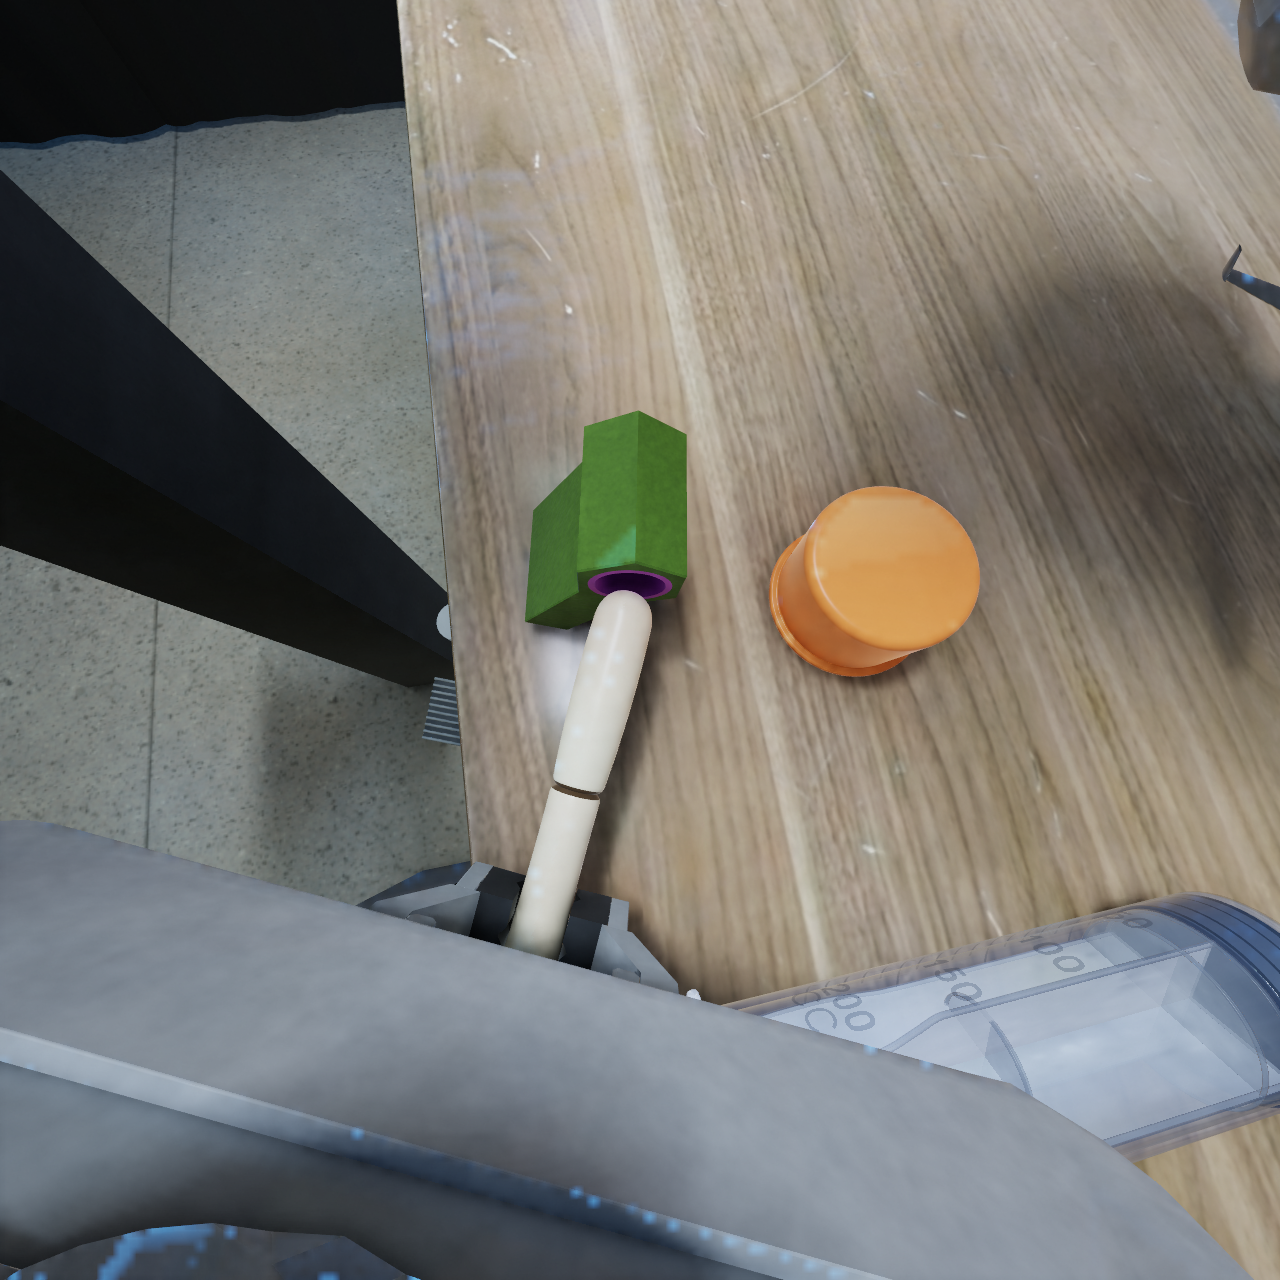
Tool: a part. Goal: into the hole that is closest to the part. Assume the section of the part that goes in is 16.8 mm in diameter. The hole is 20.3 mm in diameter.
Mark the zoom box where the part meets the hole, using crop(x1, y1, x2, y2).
crop(440, 540, 740, 840)
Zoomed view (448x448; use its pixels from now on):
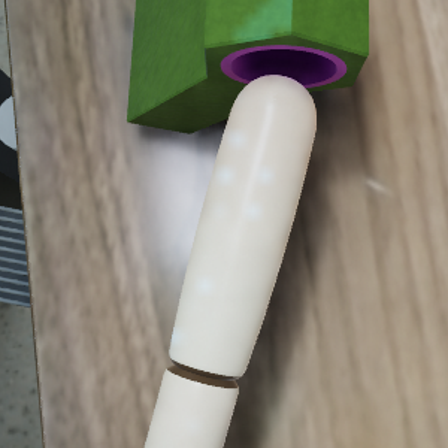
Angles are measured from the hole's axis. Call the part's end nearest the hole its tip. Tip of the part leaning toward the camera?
Yes
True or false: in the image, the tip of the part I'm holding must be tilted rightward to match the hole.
False
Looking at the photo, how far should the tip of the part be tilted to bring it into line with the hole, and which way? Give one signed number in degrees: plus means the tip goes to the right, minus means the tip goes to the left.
-13.6°
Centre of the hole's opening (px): (283, 68)
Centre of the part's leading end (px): (285, 78)
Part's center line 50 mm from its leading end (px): (213, 340)
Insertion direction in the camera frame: [0.02, -0.97, 0.24]
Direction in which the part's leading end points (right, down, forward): [0.26, -0.95, 0.16]
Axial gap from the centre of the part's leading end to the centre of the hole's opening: 0.0019 m
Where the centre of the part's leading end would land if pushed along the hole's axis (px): (285, 68)
